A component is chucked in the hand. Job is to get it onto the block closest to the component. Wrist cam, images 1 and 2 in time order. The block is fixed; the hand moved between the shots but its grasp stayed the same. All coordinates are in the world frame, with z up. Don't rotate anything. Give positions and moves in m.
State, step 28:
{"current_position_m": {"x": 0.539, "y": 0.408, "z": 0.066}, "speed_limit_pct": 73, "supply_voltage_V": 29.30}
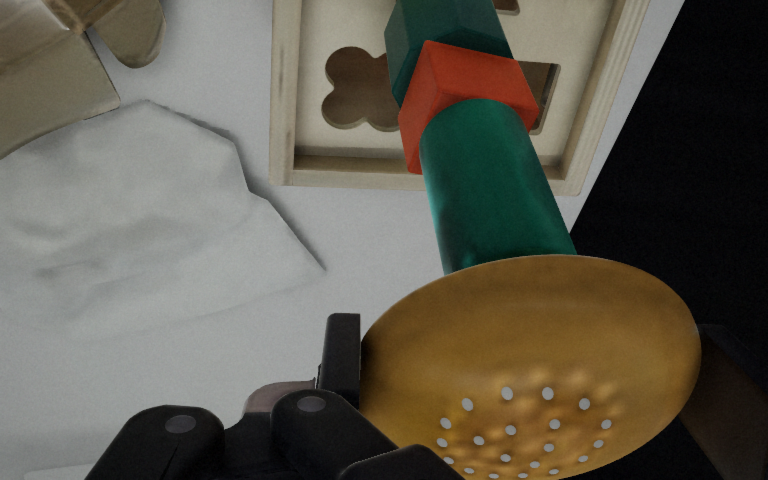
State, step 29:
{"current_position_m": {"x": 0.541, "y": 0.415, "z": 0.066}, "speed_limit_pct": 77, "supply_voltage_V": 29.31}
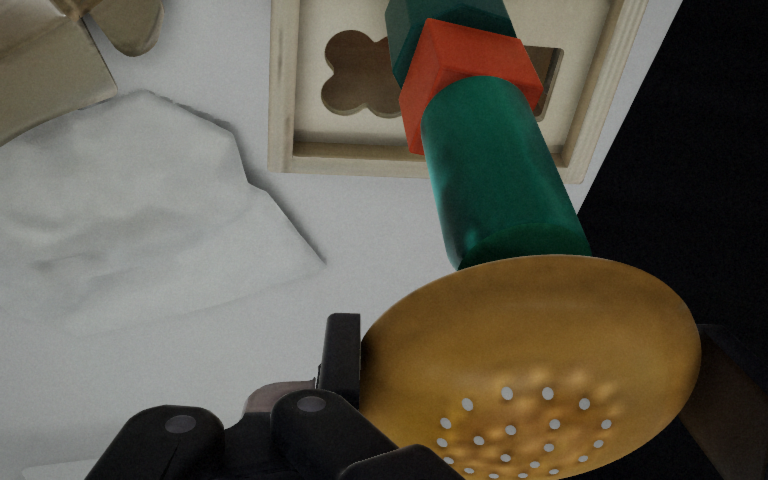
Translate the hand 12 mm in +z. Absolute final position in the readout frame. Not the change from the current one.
{"x": 0.541, "y": 0.415, "z": 0.078}

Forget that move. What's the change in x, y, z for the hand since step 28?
{"x": 0.002, "y": 0.007, "z": 0.000}
